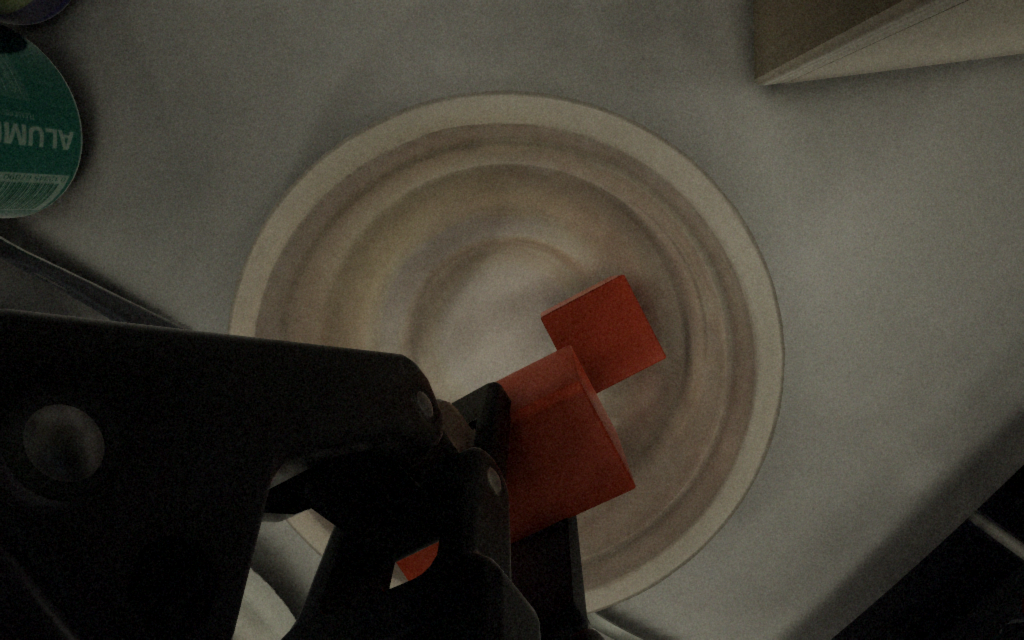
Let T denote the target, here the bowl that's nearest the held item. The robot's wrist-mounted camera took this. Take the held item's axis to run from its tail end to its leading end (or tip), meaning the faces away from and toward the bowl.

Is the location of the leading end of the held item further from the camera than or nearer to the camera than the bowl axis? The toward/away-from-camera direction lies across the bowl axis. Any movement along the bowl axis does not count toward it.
Further
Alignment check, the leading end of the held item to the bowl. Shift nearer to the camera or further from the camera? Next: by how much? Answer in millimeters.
13.6 mm nearer
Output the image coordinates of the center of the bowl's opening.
[501, 386]
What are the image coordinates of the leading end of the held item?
[498, 435]
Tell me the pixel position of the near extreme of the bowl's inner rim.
[534, 125]
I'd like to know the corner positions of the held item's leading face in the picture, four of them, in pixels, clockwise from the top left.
[382, 437], [570, 343], [617, 433], [433, 519]
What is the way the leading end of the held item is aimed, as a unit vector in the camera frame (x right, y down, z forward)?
[0.03, -0.23, 0.97]
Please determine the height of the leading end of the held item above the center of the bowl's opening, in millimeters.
2.0
